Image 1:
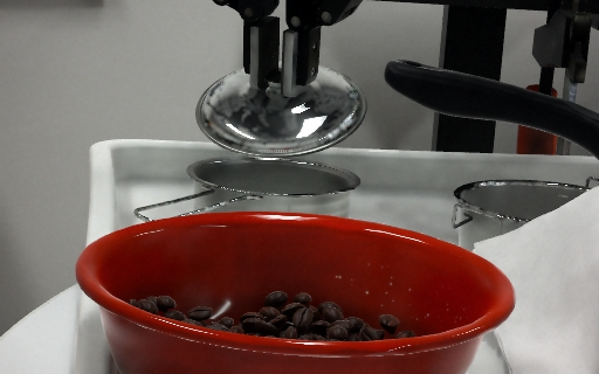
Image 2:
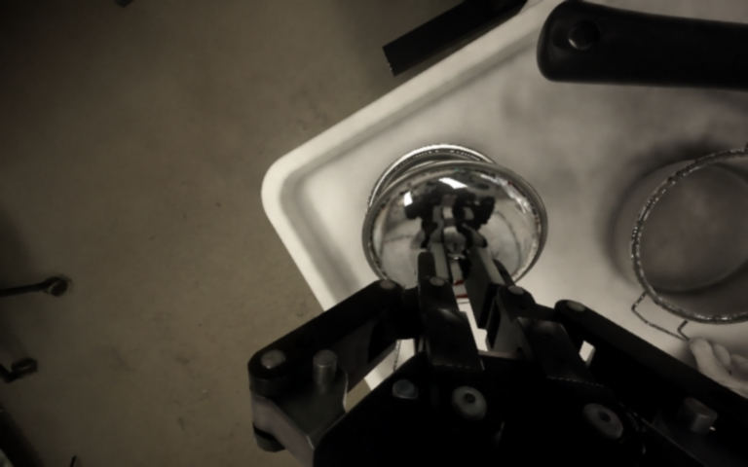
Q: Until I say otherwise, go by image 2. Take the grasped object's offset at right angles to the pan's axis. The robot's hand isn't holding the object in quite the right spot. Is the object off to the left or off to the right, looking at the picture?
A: It's off to the right.
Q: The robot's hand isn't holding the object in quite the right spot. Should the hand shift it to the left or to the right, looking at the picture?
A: It should shift it to the left.
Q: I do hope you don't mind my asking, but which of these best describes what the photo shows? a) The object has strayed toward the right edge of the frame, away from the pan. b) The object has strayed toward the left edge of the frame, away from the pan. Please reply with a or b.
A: a
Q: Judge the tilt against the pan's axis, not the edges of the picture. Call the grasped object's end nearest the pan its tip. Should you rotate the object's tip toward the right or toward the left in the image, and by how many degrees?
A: Toward the right, 3°
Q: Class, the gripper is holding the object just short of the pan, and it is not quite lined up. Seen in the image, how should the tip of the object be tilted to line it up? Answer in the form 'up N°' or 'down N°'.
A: down 24°
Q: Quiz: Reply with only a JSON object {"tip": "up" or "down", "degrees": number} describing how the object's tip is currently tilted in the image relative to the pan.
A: {"tip": "up", "degrees": 24}
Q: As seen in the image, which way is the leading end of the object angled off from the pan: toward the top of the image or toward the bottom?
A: top
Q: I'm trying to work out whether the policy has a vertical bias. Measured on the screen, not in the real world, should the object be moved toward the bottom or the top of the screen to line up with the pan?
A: Top
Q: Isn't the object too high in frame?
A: No
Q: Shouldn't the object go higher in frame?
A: Yes
